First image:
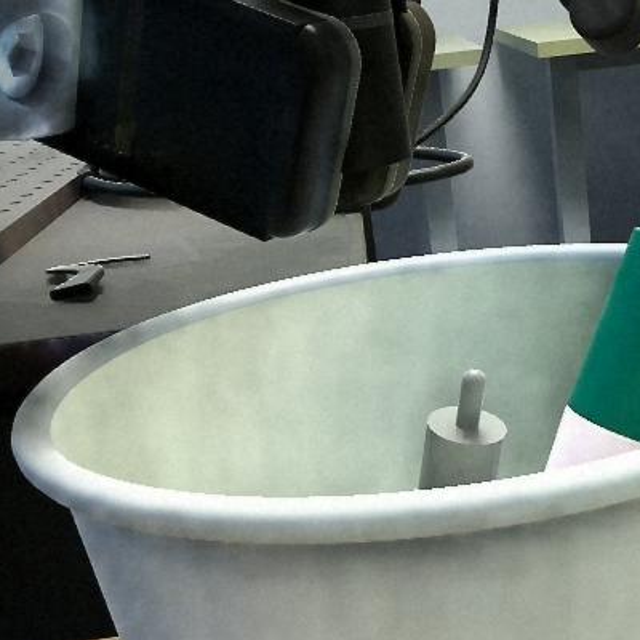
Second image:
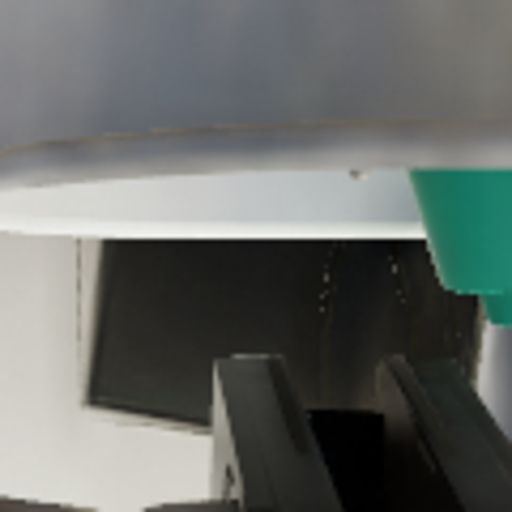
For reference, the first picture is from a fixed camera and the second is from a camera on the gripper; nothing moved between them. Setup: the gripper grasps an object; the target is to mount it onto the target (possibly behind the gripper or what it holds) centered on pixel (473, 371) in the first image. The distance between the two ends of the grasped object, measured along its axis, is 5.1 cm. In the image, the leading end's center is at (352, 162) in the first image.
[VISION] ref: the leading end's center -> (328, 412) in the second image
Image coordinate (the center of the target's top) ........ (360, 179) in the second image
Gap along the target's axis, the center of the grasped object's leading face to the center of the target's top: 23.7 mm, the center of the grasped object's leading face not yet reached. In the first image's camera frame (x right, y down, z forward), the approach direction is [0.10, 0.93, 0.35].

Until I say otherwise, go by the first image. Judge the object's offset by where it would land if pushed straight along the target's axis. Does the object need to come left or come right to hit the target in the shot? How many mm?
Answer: Right, 10 mm
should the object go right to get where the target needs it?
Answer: yes
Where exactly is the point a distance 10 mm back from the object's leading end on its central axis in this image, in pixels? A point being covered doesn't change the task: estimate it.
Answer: (337, 61)
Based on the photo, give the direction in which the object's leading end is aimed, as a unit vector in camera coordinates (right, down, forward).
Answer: [0.11, 0.92, 0.37]
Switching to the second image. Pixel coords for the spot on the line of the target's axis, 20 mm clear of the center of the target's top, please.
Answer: (365, 372)
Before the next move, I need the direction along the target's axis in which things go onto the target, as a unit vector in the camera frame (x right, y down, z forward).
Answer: [-0.02, -1.00, 0.02]
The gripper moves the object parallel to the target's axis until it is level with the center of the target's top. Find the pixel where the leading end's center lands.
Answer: (322, 172)
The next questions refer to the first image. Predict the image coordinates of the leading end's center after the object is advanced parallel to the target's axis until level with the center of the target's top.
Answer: (382, 383)
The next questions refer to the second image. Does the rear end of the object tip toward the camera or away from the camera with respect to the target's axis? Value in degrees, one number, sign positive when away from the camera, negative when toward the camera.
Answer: 0
